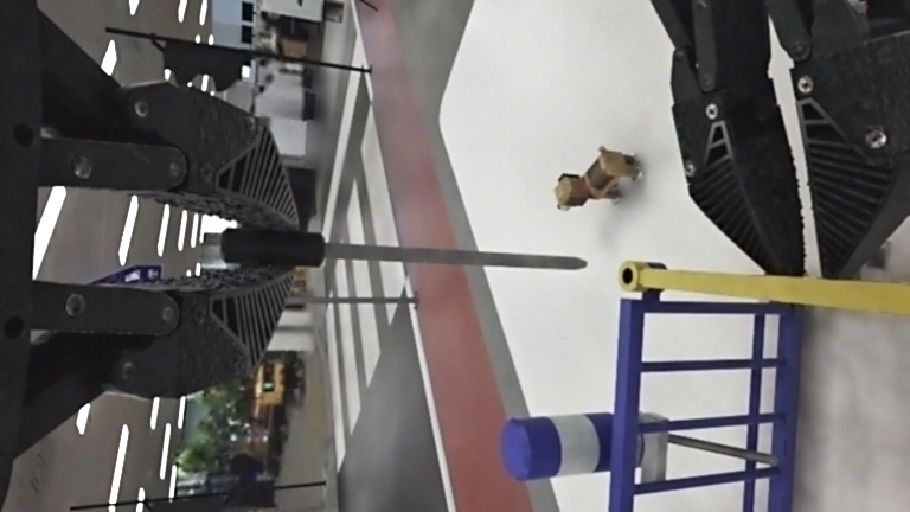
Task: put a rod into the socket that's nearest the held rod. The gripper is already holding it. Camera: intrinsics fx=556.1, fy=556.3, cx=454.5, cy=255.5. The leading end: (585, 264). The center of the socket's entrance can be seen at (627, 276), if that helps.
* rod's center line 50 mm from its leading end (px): (476, 258)
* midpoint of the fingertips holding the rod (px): (278, 247)
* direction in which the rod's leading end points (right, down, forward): [0.95, 0.05, 0.31]
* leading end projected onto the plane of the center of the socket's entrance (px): (628, 266)
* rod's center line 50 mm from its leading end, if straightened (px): (478, 259)
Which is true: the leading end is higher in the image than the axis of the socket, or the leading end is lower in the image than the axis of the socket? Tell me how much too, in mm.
higher, 4.5 mm
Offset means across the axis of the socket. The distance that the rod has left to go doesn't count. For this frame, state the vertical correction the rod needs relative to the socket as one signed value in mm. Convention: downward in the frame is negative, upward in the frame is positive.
-4.5 mm
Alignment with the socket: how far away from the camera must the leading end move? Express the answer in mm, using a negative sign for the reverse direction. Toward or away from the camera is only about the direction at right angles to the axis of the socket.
+0.3
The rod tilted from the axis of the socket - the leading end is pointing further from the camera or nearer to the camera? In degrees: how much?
nearer, 3°
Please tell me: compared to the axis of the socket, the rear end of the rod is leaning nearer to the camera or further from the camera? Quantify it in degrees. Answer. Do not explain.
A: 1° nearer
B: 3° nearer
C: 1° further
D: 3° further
D
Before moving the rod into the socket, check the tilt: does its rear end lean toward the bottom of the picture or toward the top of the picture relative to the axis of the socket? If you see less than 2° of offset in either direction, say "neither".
neither
